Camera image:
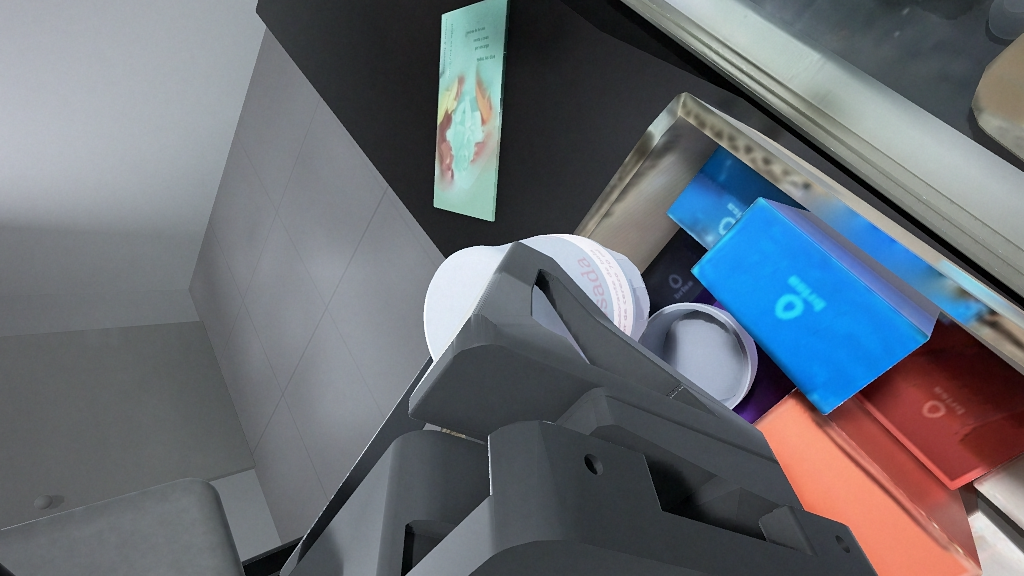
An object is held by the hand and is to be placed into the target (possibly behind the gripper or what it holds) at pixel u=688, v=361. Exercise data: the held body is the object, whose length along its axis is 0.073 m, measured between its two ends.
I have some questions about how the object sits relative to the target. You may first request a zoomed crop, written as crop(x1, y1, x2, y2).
crop(470, 150, 800, 480)
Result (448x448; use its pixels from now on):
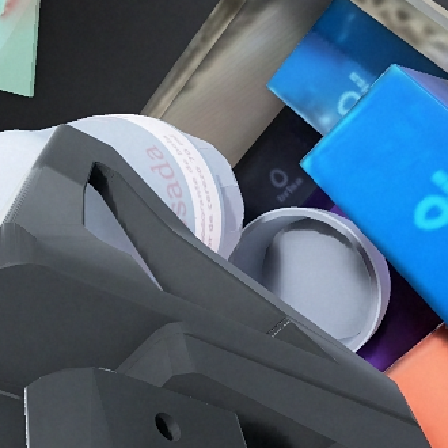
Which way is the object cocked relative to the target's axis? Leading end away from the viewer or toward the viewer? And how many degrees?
2 degrees away
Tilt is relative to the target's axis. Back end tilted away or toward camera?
toward
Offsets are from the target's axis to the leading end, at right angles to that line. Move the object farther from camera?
No
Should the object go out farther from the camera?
No
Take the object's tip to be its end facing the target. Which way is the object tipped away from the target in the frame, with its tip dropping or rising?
rising
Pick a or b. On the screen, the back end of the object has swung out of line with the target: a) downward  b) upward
a
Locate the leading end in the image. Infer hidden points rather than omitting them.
(171, 208)
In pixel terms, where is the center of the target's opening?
(296, 286)
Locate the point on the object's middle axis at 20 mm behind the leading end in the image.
(134, 214)
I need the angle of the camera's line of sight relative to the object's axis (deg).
30
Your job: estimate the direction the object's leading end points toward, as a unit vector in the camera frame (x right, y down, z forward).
[0.63, -0.06, 0.78]
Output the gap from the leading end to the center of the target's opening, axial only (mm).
49.2
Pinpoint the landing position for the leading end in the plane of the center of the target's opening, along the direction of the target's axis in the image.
(245, 199)
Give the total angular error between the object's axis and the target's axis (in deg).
3
